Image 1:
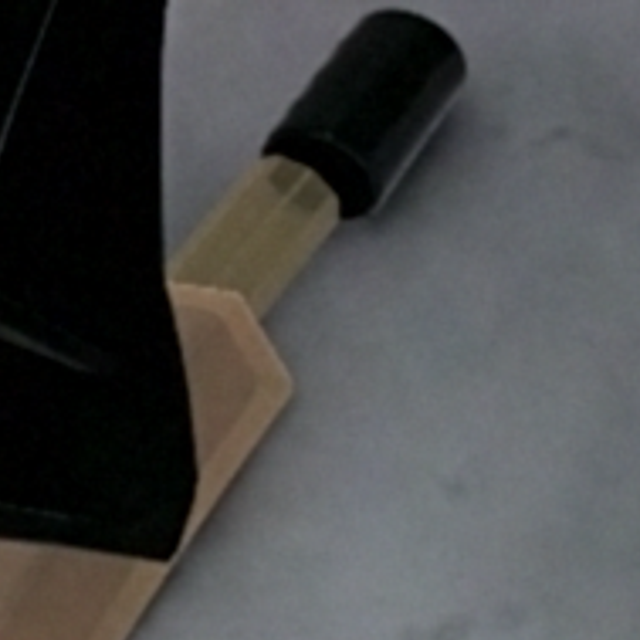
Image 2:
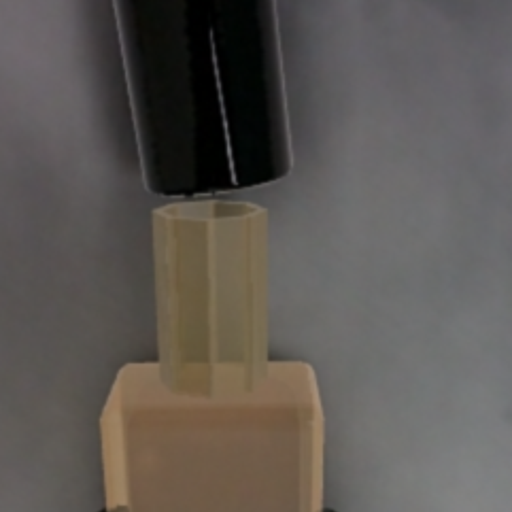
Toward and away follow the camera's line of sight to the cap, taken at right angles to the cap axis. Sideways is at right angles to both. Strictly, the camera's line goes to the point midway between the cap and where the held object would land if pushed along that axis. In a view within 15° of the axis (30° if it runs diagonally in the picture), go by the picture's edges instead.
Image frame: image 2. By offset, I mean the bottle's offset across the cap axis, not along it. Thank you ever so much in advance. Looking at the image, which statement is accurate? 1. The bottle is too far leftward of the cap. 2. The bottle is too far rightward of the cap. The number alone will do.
1
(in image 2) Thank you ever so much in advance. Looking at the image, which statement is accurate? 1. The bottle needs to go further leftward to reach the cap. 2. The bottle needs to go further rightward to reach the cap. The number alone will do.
2
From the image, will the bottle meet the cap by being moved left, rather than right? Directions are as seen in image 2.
No
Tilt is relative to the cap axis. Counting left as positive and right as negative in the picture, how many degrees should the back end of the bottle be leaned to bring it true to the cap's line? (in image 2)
-7°
